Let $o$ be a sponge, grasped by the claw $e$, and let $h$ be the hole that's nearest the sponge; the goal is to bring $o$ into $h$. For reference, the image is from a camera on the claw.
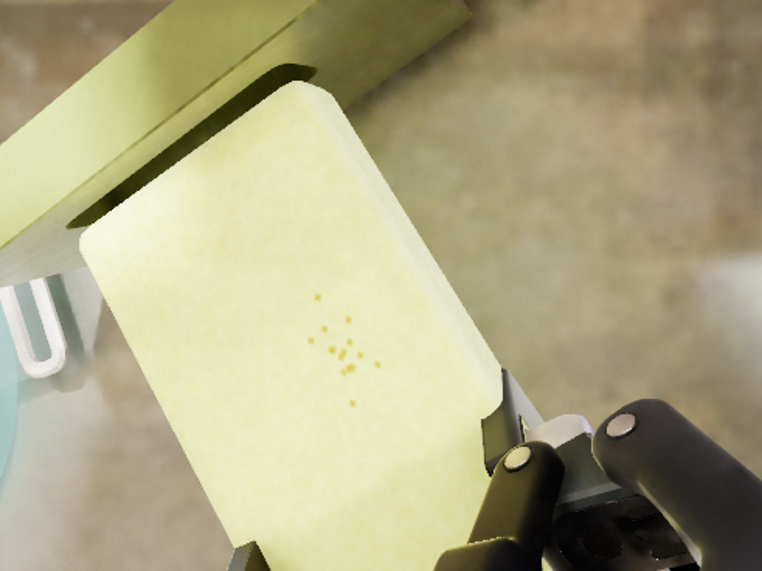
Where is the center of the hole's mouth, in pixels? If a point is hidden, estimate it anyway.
(192, 149)
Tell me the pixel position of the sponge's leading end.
(199, 159)
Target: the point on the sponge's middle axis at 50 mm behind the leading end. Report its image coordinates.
(305, 345)
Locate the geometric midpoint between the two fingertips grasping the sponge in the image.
(397, 467)
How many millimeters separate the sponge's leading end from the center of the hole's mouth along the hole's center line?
4.7 mm
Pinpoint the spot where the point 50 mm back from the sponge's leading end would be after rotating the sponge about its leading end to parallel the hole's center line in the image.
(308, 343)
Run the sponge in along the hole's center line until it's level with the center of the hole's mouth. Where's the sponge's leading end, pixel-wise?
(189, 142)
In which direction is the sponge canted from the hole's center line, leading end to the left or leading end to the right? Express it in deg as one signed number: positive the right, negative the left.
1
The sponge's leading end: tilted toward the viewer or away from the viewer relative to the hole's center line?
away
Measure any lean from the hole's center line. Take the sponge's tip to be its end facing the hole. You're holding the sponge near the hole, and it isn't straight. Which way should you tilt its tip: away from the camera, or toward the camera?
toward
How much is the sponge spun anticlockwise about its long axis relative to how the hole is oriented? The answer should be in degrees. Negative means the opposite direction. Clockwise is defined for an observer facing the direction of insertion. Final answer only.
-4
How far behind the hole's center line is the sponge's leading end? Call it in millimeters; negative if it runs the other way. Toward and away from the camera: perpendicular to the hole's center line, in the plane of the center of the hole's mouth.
-6.5
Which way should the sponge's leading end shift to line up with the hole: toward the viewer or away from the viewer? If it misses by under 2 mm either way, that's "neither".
away
